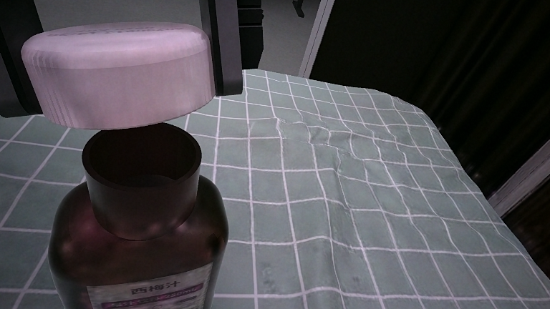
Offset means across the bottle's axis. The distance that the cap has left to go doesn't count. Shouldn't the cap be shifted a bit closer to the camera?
No

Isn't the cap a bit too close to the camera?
Yes

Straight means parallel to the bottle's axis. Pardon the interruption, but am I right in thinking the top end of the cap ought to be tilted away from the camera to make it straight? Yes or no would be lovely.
No

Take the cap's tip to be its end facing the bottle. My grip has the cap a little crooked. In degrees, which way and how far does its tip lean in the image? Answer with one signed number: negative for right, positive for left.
-10°

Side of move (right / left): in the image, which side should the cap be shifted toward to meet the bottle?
Right

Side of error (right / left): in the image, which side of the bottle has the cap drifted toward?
Left

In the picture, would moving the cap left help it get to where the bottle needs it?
No
